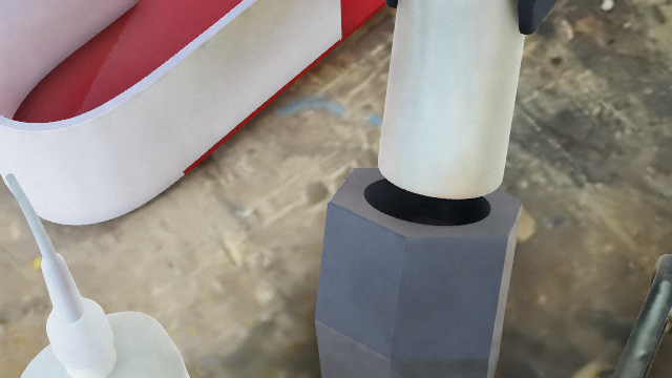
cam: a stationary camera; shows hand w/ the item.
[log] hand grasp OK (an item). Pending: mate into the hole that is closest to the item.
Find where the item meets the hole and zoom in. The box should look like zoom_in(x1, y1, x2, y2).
zoom_in(290, 0, 600, 310)
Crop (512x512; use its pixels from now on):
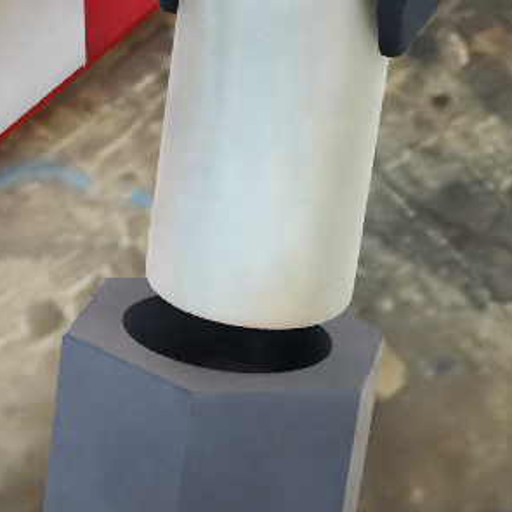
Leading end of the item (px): [247, 292]
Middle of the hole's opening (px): [227, 331]
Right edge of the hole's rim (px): [332, 345]
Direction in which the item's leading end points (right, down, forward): [-0.10, 0.92, 0.38]
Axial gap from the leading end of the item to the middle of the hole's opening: 7.2 mm
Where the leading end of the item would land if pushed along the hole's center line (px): [241, 334]
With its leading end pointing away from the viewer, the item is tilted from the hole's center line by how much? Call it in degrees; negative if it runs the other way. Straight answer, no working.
+1
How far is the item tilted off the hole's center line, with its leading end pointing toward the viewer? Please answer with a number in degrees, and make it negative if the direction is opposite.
-1
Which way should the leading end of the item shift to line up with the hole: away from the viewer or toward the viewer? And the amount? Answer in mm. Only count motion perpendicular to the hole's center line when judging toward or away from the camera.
0.4 mm away
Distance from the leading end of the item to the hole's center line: 2.3 mm
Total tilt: 1 degree
